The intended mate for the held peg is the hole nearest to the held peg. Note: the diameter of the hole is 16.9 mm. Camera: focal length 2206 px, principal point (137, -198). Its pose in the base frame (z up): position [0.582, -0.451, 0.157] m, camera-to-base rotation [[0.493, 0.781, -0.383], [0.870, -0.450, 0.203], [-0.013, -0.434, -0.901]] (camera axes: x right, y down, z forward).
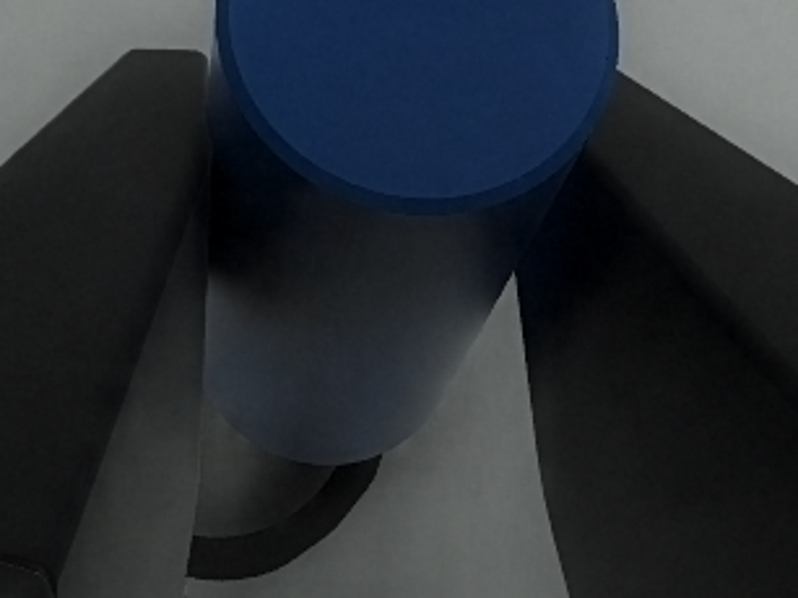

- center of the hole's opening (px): (215, 394)
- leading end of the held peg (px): (322, 328)
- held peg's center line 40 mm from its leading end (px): (390, 97)
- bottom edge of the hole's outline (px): (217, 538)
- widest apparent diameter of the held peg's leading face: 275 px
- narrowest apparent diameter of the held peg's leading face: 264 px
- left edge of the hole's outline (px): (77, 394)
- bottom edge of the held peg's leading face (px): (327, 467)
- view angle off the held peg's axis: 15°
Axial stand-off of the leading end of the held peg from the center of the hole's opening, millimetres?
Hard to tell from nearly end-on: roughly 5 to 20 mm. A side view would settle it.
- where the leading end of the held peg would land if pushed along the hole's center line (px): (315, 354)
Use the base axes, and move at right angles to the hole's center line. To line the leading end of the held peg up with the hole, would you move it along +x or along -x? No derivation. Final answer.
-x
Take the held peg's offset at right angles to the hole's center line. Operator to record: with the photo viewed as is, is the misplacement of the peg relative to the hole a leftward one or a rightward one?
Rightward
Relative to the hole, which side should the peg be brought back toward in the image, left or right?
Left
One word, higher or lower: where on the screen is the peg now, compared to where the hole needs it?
higher
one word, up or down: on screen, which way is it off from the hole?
up
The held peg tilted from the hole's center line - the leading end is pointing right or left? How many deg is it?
left, 1°
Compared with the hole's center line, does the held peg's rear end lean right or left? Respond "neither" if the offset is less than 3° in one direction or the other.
neither
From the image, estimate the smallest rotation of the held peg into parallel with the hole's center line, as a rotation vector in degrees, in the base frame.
[2, 1, 0]
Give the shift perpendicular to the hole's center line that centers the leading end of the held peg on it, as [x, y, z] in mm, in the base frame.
[-1.0, -6.7, 0.0]
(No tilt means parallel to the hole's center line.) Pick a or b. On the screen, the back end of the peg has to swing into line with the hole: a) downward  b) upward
a
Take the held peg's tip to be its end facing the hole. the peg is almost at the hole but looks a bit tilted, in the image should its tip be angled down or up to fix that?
its tip should be angled up.
